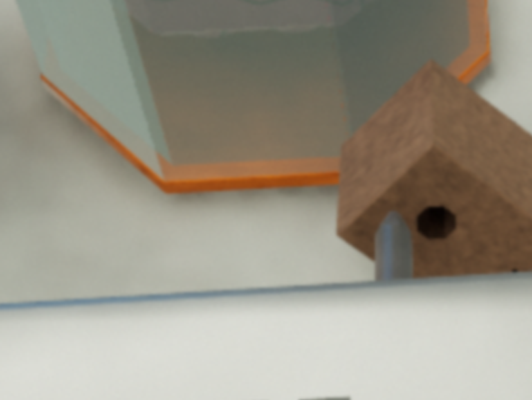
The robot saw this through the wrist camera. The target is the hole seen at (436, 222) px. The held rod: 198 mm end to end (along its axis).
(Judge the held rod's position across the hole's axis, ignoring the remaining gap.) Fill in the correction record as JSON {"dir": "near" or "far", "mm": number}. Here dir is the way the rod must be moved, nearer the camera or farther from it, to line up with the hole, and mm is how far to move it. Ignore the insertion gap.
{"dir": "far", "mm": 8.1}
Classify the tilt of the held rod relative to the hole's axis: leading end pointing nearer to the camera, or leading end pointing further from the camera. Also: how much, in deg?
2° further
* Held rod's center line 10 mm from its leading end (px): (393, 249)
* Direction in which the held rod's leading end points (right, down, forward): [-0.03, -0.39, 0.92]
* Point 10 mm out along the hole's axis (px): (437, 258)
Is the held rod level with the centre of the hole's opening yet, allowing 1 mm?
No
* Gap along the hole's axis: 8.6 mm
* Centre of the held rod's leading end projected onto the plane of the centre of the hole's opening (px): (393, 185)
